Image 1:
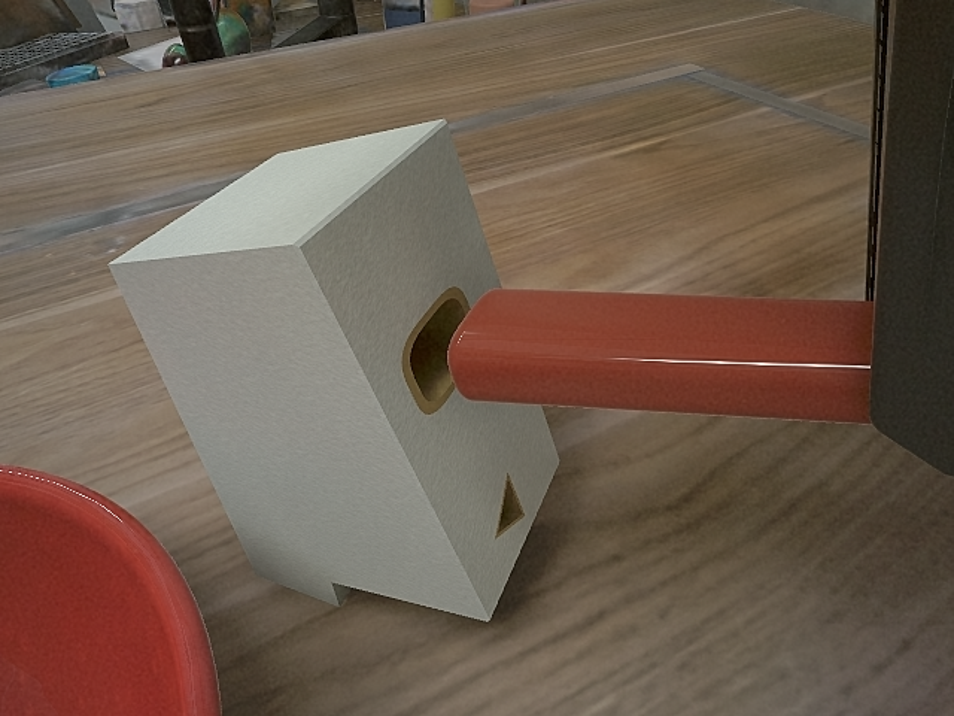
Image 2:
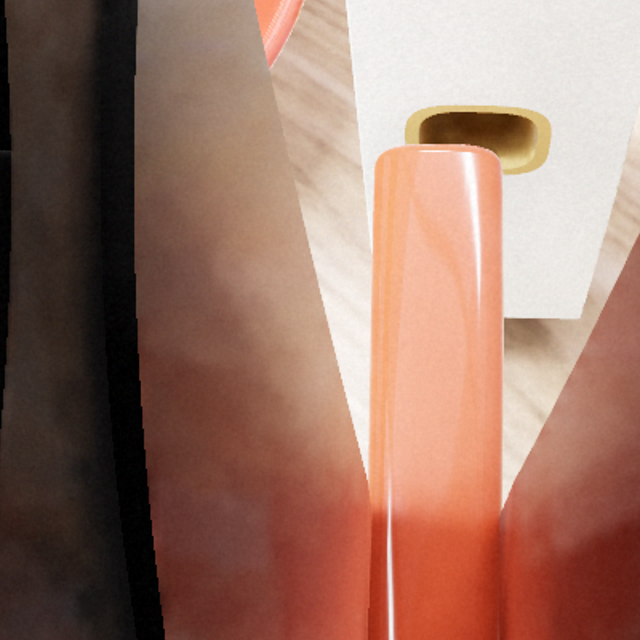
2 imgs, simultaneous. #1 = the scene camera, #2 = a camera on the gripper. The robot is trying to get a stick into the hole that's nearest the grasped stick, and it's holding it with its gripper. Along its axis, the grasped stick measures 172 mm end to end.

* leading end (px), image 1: (466, 342)
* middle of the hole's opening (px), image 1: (443, 348)
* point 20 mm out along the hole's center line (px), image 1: (539, 349)
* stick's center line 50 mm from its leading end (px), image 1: (797, 360)
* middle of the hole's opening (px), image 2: (477, 141)
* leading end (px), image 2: (438, 159)
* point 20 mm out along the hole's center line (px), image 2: (479, 230)
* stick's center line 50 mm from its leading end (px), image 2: (435, 463)
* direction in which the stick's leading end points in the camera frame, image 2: [0.03, -0.87, 0.49]
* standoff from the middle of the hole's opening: 10.9 mm
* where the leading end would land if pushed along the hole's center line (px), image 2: (439, 113)
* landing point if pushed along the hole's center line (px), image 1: (414, 342)
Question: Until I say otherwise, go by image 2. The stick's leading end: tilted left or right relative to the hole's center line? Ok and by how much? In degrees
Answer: left, 1 deg
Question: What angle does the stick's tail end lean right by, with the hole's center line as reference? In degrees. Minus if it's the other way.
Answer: 1
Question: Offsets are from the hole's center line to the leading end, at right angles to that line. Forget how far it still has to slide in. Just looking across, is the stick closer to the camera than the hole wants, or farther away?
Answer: closer
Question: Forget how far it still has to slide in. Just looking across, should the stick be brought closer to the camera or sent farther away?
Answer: farther away
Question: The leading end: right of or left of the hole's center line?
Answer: left
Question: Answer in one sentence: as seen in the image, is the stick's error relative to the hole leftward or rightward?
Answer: Its error is leftward.
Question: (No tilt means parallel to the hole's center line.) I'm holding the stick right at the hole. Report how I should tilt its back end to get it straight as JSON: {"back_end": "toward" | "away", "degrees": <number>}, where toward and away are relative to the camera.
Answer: {"back_end": "toward", "degrees": 4}
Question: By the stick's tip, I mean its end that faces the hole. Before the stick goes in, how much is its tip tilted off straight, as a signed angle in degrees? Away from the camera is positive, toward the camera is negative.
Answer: -4°
